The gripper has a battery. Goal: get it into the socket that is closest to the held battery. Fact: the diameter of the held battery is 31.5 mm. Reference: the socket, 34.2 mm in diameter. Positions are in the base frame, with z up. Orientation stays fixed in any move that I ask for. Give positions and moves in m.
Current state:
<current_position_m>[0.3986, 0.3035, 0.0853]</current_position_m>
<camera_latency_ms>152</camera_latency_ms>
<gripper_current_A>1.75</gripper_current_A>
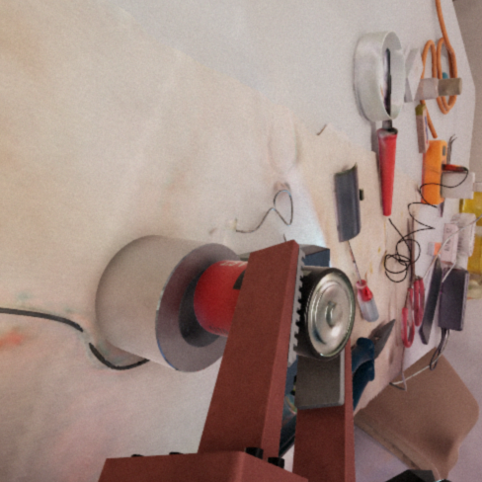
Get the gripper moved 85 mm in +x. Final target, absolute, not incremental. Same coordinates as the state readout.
[0.4836, 0.3035, 0.0853]

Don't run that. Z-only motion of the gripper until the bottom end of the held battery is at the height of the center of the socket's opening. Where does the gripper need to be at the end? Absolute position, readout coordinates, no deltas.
[0.3986, 0.3035, 0.0806]
